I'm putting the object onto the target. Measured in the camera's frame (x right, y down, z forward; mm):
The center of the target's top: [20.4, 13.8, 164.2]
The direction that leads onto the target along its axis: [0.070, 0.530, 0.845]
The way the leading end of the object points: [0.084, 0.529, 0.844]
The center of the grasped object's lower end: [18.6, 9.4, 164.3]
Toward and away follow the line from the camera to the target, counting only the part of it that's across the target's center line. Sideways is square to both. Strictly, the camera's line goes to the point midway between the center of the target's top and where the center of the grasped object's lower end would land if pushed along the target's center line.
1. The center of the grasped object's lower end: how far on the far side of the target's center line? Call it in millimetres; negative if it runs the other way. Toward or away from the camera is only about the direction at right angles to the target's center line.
+4

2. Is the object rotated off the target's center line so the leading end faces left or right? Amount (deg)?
1° right

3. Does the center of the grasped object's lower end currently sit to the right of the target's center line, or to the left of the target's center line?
left
